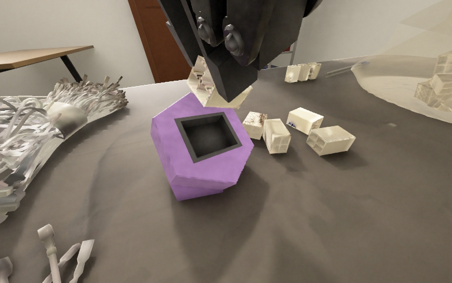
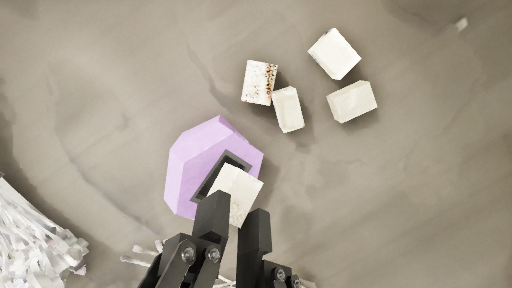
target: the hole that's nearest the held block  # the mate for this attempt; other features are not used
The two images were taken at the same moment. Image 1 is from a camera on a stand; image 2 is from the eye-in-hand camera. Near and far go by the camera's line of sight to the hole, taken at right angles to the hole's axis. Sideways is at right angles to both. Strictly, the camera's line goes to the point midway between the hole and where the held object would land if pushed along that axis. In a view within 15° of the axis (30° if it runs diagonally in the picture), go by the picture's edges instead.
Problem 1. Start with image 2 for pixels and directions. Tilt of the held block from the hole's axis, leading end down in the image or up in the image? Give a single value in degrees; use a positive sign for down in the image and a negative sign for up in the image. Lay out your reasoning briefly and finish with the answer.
Leading end at [225, 190]
10 mm back along its center line: [236, 196]
If it were straight, that would be at [236, 201]
The difference has a component of 3.0 px up in the image
At about 2.13 px/mm, that's 3.0 / 2.13 = 1.4 mm
Its tail end leans asin(1.4 / 10) = 8° that way, so its leading end points down in the image
=> 8
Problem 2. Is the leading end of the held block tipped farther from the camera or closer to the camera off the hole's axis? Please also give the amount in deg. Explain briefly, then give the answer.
If it were straight, the held block would be seen about 48° from end-on
It's seen about 35° from end-on
Its tail end leans 48 - 35 = 13° closer to the camera, so its leading end points farther from the camera
=> Farther, 13 degrees
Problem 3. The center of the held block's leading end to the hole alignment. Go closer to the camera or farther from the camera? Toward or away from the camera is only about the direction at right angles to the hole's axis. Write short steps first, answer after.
Image 2: leading end at [225, 190], hole at [223, 182]
Image 1: leading end at [214, 97], hole at [211, 133]
Let g be the gap along the axis, d the offset away from image 2's camera, and s the offset downward in image 2
s ≈ 2.3 mm
In image 2 it looks 3.9 mm out along the axis: 0.72 g + 0.69 d - 0.01 s = 3.9
In image 1 it looks 15.7 mm out along the axis: 0.63 g - 0.54 d - 0.56 s = 15.7
Solving: g = 16.8 mm, d = -11.9 mm
=> Farther
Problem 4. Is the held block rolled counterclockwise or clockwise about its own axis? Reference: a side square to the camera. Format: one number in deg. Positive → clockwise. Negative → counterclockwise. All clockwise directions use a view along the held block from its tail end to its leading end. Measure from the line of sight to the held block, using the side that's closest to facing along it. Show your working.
Across its leading end, its midline runs from [214, 212] to [236, 169]
Square to the camera, that would run from [213, 212] to [237, 170]
So it's rolled about 2° counterclockwise
=> -2
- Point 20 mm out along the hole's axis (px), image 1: [227, 112]
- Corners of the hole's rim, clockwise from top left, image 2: [225, 154], [248, 168], [221, 207], [195, 197]
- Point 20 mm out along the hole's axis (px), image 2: [242, 200]
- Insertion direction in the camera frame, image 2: [-0.61, -0.40, 0.69]
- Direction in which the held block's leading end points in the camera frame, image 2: [-0.59, -0.15, 0.79]
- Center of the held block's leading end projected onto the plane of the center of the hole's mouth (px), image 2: [209, 174]
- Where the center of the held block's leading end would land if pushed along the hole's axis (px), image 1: [203, 116]
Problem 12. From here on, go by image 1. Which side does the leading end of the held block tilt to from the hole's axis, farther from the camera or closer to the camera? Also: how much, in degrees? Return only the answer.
Closer, 15 degrees
